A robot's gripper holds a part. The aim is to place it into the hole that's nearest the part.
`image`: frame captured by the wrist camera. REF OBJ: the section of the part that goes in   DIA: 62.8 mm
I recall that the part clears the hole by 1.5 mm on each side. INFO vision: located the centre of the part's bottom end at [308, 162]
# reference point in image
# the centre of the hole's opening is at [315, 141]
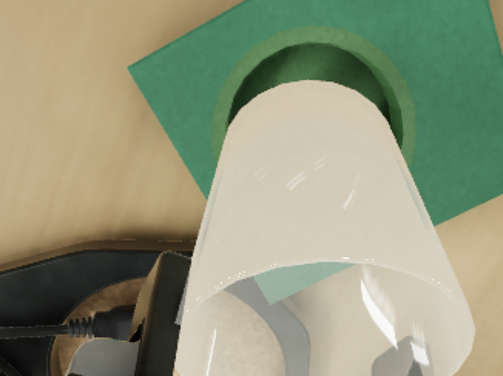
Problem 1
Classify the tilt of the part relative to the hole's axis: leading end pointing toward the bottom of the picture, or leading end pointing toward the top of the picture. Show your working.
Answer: Leading end at [308, 162]
50 mm back along its center line: [316, 268]
If it were straight, that would be at [327, 204]
The difference has a component of 68.9 px toward the bottom of the picture
At about 3.44 px/mm, that's 68.9 / 3.44 = 20.0 mm
Its tail end leans asin(20.0 / 50) = 24° that way, so its leading end points toward the top of the picture
=> Up
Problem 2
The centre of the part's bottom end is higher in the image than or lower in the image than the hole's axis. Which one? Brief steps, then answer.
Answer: Leading end at [308, 162], hole at [315, 141]
Gap along the axis ≈ 12.9 mm
Pushed straight in, it lands at [305, 155]
Its miss has a component of 13.0 px toward the bottom of the picture
Scale that way ≈ 2.75 px/mm
Offset = 13.0 / 2.75 = 4.7 mm
=> Lower
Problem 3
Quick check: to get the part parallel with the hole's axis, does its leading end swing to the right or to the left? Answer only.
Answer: Left
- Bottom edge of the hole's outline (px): [314, 227]
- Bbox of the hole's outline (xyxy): [225, 41, 403, 226]
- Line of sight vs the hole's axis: 12°
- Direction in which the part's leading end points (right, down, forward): [-0.04, -0.77, 0.63]
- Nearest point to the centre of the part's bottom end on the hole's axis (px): [319, 148]
